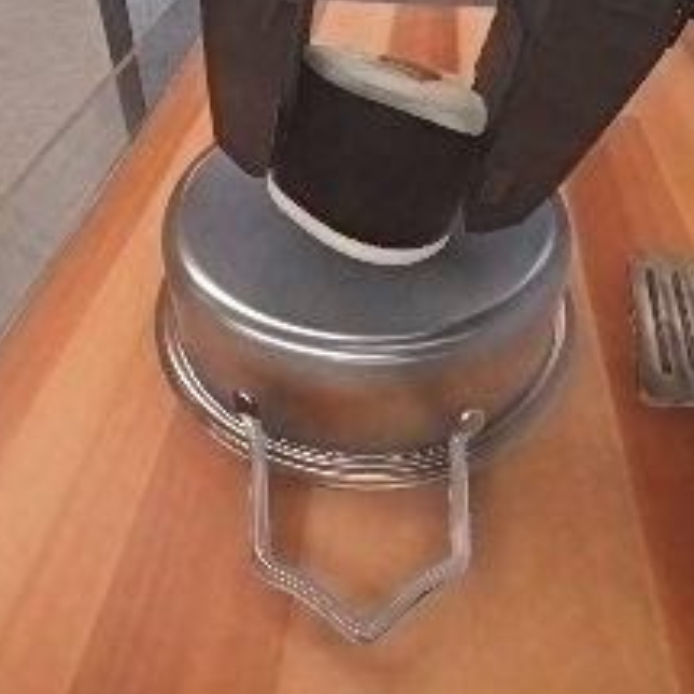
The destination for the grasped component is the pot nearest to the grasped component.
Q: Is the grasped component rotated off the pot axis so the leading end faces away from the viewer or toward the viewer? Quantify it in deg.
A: Toward, 15°

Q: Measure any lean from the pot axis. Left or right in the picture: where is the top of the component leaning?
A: Right

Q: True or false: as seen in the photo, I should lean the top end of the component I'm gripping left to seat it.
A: True

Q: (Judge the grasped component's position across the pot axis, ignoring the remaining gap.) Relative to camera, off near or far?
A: Near

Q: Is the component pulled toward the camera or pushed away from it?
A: pulled
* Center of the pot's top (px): (364, 190)
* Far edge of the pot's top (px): (365, 92)
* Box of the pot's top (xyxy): [168, 93, 564, 349]
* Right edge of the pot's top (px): (560, 193)
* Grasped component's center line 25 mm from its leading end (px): (396, 79)
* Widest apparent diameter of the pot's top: 397 px
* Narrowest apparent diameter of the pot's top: 256 px
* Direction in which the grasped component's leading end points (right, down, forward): [-0.25, 0.89, 0.39]
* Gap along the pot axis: 9 mm
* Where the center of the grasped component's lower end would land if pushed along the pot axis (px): (357, 243)
